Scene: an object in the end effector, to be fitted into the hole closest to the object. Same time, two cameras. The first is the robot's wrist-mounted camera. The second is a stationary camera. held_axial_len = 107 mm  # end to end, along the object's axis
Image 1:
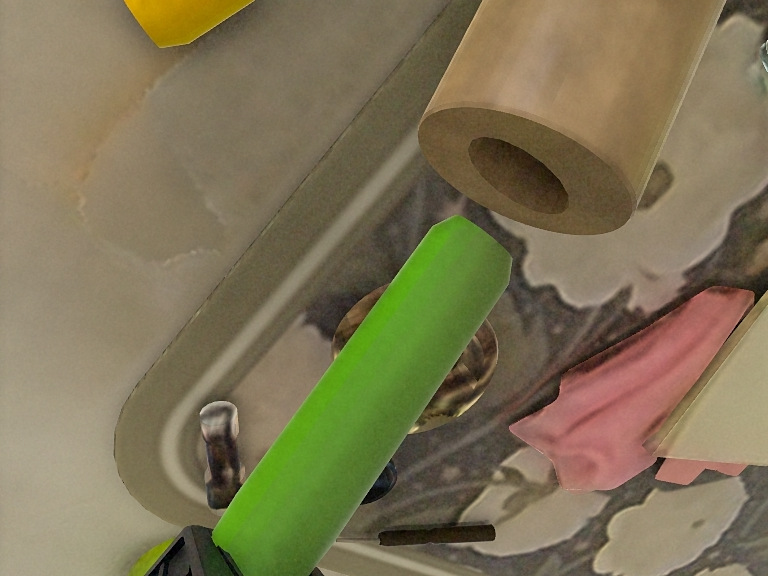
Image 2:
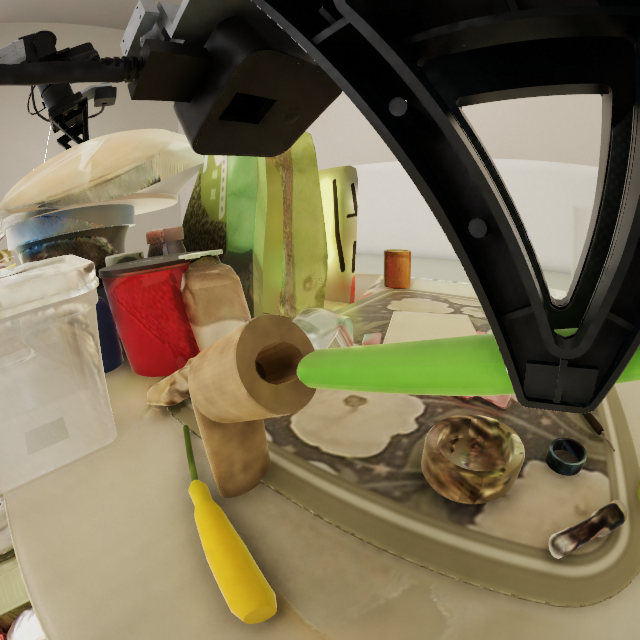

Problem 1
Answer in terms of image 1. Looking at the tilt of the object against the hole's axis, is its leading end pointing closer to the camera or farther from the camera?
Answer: Closer
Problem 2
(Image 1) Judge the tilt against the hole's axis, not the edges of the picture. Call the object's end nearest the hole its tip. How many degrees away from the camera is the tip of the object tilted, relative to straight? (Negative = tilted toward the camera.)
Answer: -9°
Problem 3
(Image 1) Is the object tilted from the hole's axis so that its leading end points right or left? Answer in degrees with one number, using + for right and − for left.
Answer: 10
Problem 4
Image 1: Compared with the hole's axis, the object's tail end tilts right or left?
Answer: Left
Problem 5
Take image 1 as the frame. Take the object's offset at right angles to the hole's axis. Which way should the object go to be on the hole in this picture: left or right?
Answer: right
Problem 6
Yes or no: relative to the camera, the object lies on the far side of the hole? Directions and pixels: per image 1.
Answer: Yes
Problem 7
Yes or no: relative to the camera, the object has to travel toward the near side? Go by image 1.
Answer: Yes
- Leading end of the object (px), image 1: [484, 237]
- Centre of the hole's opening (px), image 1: [518, 178]
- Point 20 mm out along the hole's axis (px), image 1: [455, 310]
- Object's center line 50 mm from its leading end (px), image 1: [280, 527]
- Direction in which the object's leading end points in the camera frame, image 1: [0.57, -0.82, 0.00]
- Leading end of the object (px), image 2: [311, 368]
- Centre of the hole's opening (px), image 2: [281, 362]
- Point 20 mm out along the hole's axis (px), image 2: [329, 344]
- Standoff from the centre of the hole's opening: 7.7 mm
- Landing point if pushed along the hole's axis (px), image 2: [294, 373]
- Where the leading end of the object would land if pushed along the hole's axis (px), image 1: [506, 191]
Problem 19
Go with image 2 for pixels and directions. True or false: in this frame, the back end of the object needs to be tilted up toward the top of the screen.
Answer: True
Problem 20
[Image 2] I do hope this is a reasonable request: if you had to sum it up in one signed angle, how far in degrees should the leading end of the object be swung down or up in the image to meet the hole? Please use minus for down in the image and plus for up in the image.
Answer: -13°
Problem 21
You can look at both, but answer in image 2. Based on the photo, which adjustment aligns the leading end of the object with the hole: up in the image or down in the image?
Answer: Up
